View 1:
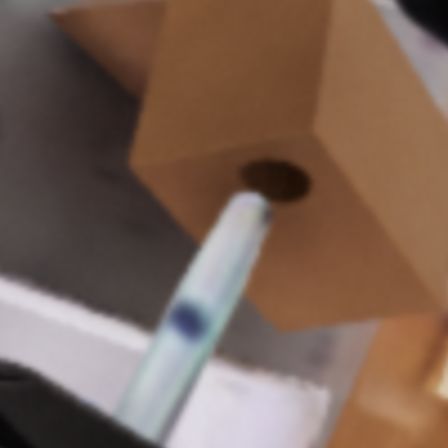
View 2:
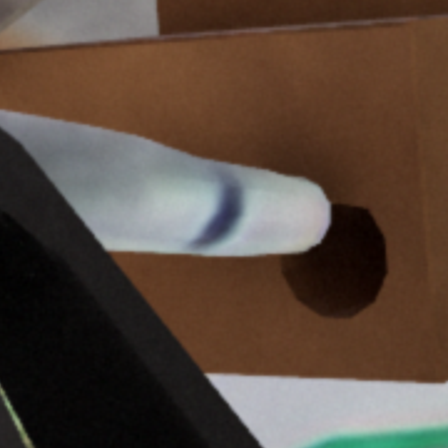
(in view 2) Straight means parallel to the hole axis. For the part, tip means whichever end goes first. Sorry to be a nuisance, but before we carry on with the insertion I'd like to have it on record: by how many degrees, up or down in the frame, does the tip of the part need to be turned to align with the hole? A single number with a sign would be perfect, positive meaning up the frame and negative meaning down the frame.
+7°
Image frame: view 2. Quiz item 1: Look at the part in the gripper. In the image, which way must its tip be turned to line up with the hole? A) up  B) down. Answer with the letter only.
A
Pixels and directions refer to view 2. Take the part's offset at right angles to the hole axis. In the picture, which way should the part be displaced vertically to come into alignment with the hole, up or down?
Down
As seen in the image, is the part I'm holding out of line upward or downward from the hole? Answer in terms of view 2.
upward
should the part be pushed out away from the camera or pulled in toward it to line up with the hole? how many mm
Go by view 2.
pulled in toward the camera, 1 mm
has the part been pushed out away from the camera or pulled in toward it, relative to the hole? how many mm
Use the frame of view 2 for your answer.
pushed out away from the camera, 1 mm
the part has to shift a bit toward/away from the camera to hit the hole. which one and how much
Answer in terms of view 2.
toward, 1 mm
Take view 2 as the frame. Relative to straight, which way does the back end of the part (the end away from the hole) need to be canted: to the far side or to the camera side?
Far side
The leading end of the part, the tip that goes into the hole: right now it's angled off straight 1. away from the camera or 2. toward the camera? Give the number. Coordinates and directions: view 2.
1
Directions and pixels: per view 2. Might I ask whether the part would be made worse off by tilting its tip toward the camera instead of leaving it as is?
No
